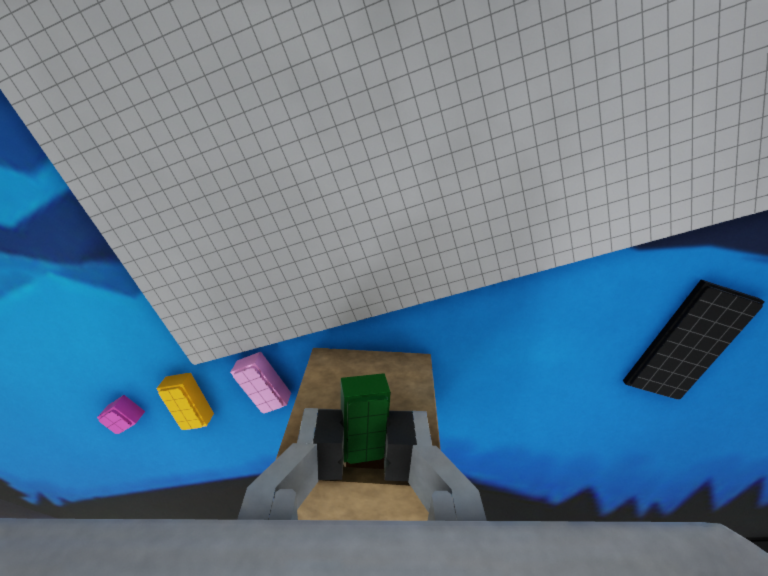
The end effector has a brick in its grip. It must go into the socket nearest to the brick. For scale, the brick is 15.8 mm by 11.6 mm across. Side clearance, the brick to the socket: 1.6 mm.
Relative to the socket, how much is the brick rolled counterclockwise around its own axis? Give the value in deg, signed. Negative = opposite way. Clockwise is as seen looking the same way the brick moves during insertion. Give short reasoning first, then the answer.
Across its leading end, its midline runs from [342, 454] to [383, 448]
Matched to the socket, that would run from [342, 449] to [384, 452]
So it's rolled about 15° counterclockwise
Answer: +15
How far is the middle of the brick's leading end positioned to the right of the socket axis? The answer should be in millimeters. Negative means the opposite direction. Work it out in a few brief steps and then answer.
Leading end at [363, 451], socket at [367, 451]
Gap along the axis ≈ 3.2 mm
Pushed straight in, it lands at [363, 457]
Its miss has a component of 4.4 px left
Scale that way ≈ 2.61 px/mm
Offset = 4.4 / 2.61 = 1.7 mm
Answer: -1.7
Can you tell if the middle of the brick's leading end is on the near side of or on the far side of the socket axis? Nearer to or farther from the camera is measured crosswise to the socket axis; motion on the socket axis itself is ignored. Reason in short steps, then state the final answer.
Leading end at [363, 451], socket at [367, 451]
Gap along the axis ≈ 3.2 mm
Pushed straight in, it lands at [363, 457]
Its miss has a component of 5.7 px to the near side
Scale that way ≈ 2.19 px/mm
Offset = 5.7 / 2.19 = 2.6 mm
Answer: Near side
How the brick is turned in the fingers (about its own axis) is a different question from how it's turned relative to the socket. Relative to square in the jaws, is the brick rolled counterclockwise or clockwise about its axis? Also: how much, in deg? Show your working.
Across its leading end, its midline runs from [342, 454] to [383, 448]
Square in the fingers, that would run from [342, 451] to [384, 451]
So it's rolled about 11° counterclockwise
Answer: Counterclockwise, 11°
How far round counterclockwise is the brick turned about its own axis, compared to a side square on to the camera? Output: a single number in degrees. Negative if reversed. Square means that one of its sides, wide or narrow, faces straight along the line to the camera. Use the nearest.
+12
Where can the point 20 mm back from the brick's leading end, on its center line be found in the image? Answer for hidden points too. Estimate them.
[364, 412]
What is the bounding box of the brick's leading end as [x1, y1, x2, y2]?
[341, 436, 385, 466]
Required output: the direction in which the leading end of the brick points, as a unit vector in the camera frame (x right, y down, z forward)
[-0.05, 0.88, 0.47]
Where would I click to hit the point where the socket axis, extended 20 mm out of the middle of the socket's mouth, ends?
[368, 413]
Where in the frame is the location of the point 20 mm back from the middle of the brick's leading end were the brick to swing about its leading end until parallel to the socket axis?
[363, 412]
